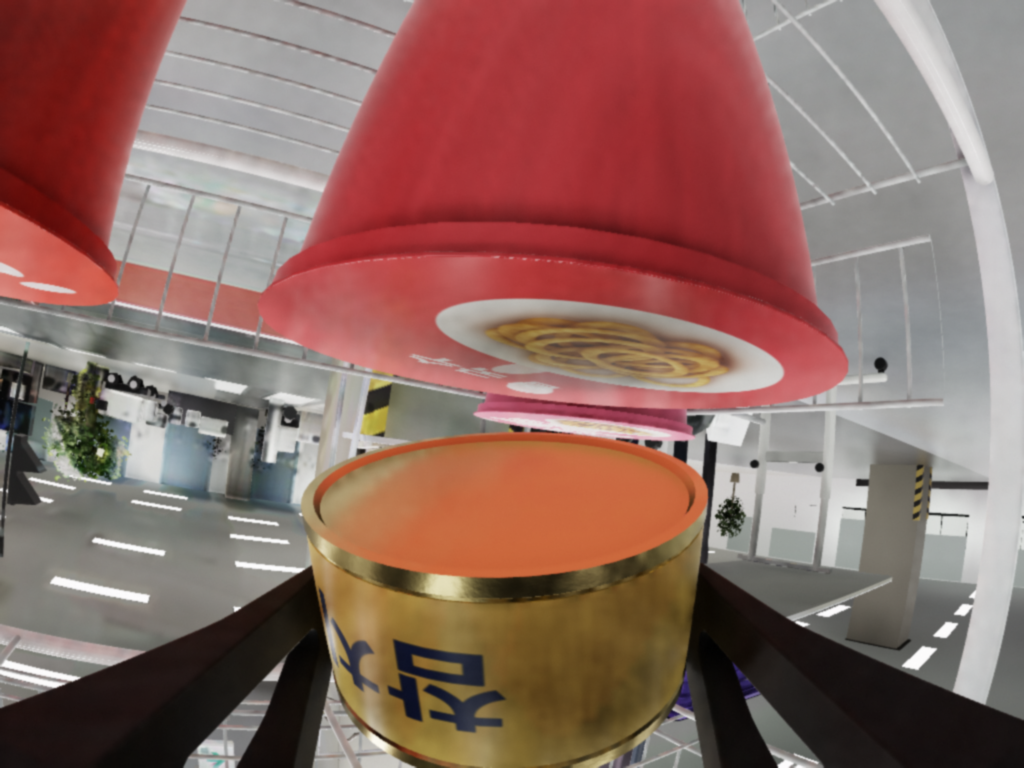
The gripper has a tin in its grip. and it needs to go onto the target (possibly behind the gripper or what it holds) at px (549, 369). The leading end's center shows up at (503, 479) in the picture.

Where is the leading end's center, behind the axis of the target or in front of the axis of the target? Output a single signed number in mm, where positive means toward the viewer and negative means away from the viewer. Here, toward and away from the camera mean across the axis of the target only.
2
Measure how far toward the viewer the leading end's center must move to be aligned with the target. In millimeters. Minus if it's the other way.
-2
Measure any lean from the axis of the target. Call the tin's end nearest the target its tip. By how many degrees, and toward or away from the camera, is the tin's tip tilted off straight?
17 degrees, toward the camera.
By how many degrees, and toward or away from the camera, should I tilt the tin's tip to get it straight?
17 degrees, away from the camera.
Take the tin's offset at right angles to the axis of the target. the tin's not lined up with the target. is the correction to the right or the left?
to the right
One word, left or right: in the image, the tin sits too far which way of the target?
left
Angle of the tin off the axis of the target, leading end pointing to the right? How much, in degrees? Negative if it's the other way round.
-8
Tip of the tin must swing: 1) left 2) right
2
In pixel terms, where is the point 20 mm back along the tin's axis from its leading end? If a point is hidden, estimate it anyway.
(506, 573)
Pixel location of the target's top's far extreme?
(540, 402)
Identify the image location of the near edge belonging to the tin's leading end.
(495, 577)
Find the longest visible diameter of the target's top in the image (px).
597
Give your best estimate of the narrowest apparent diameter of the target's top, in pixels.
144
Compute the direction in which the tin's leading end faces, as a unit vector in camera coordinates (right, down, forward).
[-0.02, -0.99, -0.15]
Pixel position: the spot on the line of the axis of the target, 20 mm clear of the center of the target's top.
(537, 472)
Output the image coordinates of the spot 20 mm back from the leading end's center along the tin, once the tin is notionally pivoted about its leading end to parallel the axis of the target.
(490, 583)
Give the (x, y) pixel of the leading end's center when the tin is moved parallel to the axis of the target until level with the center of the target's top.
(518, 363)
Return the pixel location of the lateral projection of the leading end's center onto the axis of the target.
(536, 482)
